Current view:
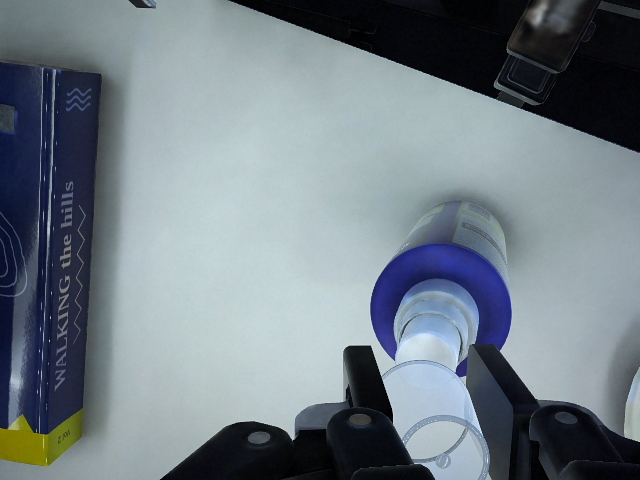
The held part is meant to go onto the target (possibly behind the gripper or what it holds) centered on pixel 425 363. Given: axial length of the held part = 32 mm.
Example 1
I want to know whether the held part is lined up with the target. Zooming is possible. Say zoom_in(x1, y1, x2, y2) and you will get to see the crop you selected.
zoom_in(300, 250, 530, 480)
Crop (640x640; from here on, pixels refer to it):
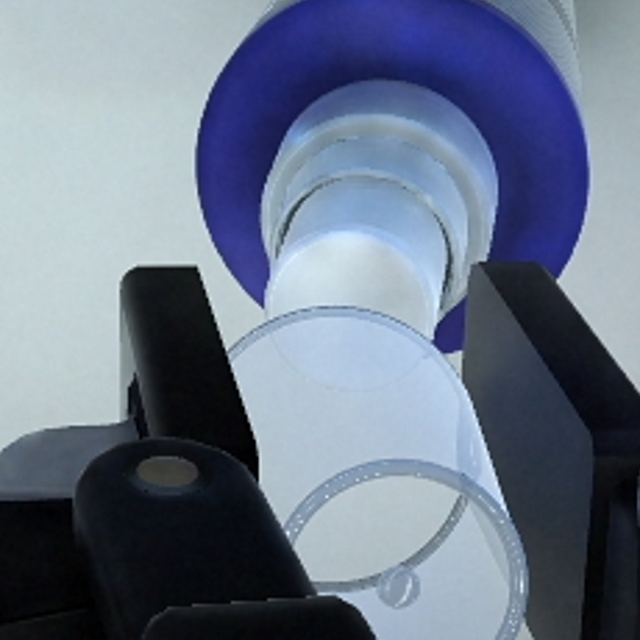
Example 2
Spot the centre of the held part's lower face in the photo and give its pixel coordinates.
(331, 448)
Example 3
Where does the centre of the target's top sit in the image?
(348, 314)
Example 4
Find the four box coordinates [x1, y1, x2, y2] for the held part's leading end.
[185, 304, 477, 590]
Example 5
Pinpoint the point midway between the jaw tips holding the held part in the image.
(324, 360)
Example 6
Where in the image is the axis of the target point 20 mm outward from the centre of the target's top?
(327, 389)
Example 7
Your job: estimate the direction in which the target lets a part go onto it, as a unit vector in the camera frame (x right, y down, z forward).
[0.24, -0.17, 0.95]
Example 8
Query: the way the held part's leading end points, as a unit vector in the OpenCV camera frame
[-0.01, -0.07, 1.00]
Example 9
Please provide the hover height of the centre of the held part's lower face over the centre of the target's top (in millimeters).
28.3 mm
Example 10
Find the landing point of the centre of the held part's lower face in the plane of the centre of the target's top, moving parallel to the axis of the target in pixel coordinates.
(360, 334)
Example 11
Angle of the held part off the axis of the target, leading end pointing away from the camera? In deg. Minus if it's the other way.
10
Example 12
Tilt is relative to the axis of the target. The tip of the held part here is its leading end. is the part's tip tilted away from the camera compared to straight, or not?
yes
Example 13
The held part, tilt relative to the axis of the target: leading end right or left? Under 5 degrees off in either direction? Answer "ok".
Left
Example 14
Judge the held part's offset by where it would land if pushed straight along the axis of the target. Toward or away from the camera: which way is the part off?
Away from the camera
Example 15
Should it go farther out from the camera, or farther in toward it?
Farther in toward the camera, 1.7 mm.
